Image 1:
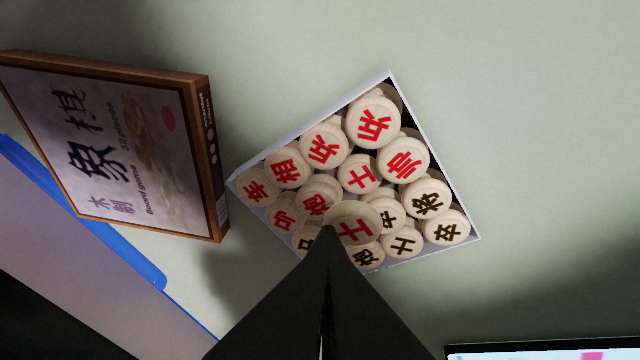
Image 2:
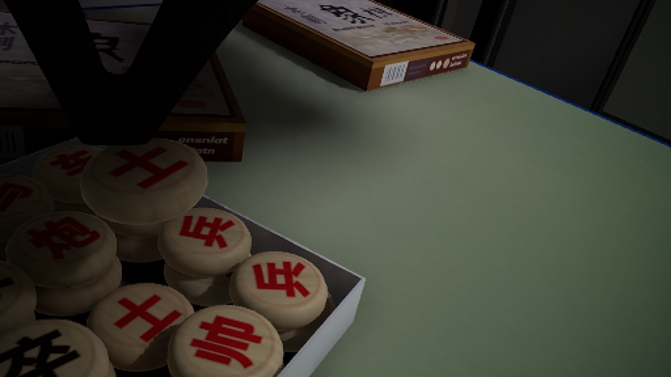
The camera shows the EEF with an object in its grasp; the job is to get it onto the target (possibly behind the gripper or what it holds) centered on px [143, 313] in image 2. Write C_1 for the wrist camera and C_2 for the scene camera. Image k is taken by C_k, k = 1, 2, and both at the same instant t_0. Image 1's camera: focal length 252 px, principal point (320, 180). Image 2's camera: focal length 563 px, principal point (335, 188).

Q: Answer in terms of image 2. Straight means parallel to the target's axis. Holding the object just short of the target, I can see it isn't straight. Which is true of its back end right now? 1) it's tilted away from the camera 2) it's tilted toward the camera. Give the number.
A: 2
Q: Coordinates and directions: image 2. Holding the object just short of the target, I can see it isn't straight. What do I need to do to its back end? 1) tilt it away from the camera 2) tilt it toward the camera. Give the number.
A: 1
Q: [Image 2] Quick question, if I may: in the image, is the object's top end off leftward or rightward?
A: It is off 7° leftward.
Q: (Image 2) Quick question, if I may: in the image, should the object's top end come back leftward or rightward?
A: It should come back 7° rightward.
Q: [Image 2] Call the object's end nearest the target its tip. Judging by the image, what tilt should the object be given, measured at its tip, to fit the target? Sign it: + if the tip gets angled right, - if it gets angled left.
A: -7°
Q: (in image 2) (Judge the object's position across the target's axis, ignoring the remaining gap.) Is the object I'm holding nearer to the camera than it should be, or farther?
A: It's farther than it should be.
